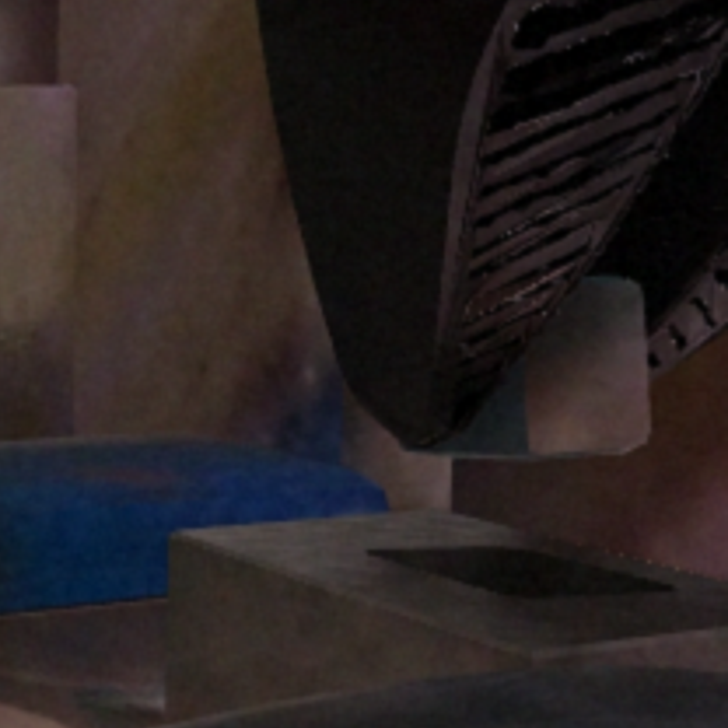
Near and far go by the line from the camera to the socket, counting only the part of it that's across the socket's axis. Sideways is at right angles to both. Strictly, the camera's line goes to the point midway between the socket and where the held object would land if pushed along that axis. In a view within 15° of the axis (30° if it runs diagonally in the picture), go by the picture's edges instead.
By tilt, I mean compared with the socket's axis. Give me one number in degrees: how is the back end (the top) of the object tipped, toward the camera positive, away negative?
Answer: -4.1°

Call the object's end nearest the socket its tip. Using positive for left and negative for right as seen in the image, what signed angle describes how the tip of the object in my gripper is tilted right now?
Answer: -5.3°
